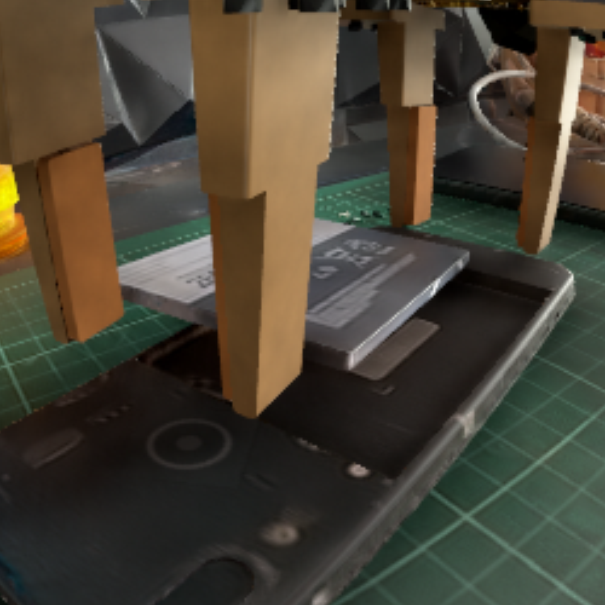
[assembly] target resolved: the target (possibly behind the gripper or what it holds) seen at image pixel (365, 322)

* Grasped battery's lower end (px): (304, 274)
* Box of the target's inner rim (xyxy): [133, 240, 553, 481]
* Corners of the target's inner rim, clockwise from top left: (133, 359), (348, 240), (553, 290), (394, 481)
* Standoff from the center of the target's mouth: 6.5 mm
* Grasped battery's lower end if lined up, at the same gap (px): (366, 296)
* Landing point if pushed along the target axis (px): (305, 299)
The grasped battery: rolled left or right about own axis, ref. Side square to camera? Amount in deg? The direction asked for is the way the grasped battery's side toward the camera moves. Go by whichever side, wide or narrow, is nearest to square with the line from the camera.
27.7° left
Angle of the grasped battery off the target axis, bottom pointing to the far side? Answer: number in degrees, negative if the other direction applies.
-4.9
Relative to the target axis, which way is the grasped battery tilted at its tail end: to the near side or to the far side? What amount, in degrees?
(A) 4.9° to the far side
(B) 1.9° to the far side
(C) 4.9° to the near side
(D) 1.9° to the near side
A
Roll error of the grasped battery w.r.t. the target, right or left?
Right
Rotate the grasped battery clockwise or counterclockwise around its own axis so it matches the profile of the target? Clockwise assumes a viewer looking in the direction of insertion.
Clockwise
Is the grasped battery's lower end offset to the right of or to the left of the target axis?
Left
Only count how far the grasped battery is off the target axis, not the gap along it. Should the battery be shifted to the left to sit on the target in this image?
No
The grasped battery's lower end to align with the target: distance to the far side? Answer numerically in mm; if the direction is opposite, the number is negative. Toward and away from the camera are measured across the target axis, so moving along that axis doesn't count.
-11.8
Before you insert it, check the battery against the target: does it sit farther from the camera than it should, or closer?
Farther
